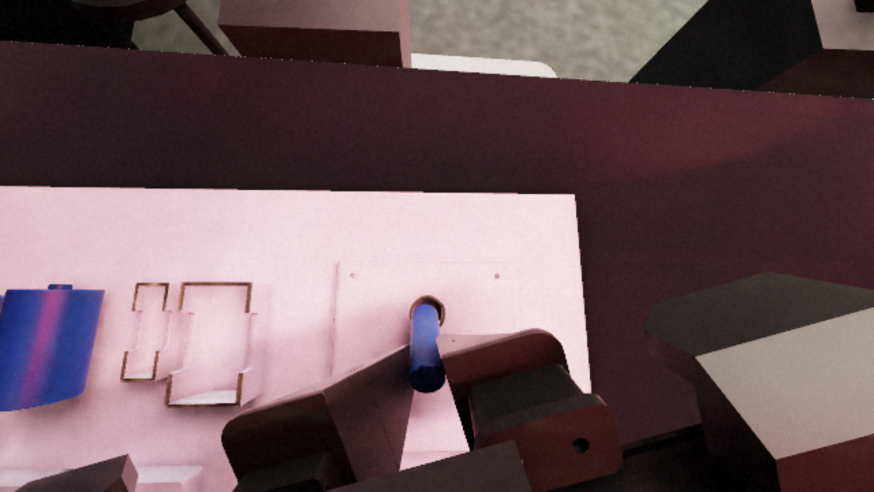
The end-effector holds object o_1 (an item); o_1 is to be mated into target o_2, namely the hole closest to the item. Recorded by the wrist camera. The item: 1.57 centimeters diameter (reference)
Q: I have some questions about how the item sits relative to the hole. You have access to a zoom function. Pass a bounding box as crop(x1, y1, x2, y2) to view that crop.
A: crop(350, 250, 520, 420)
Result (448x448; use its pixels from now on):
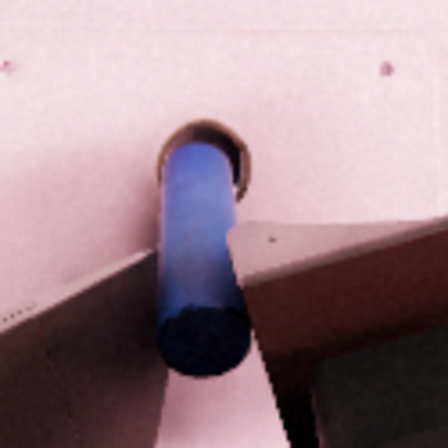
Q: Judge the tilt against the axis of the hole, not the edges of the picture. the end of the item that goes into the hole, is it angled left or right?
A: left
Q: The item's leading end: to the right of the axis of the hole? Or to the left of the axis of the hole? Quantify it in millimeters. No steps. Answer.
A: 1.7 mm left
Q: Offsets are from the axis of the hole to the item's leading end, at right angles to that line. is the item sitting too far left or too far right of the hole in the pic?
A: too far left
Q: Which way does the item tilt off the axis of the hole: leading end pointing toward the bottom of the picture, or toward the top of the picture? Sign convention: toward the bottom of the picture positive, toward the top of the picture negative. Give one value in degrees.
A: -28
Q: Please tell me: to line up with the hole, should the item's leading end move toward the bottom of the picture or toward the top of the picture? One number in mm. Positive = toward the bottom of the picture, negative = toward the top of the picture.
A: -0.4
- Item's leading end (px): (196, 171)
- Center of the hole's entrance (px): (204, 167)
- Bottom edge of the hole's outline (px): (203, 209)
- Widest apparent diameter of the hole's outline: 82 px
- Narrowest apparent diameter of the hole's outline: 79 px
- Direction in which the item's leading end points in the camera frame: [-0.07, -0.32, 0.94]
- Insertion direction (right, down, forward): [-0.04, 0.16, 0.99]
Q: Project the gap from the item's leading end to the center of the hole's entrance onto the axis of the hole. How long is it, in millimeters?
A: Hard to tell from nearly end-on: roughly 0 to 14 mm. A look from the side would settle it.
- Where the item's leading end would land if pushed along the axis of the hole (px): (196, 169)
